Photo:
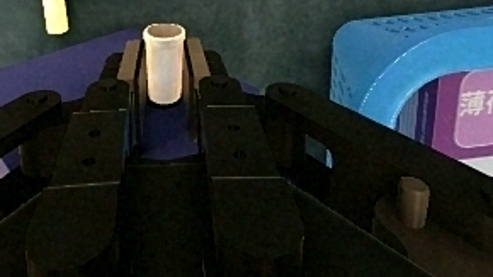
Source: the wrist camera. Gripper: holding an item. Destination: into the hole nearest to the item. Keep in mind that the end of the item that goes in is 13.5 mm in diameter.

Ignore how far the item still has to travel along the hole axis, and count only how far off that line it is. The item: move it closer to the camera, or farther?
Farther
